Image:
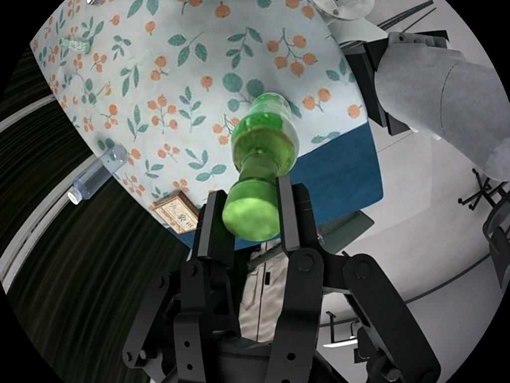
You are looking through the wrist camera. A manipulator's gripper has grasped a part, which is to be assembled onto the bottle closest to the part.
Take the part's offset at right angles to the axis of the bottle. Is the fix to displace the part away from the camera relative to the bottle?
Yes

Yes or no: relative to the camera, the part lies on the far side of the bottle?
No

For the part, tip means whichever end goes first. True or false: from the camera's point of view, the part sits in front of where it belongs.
True
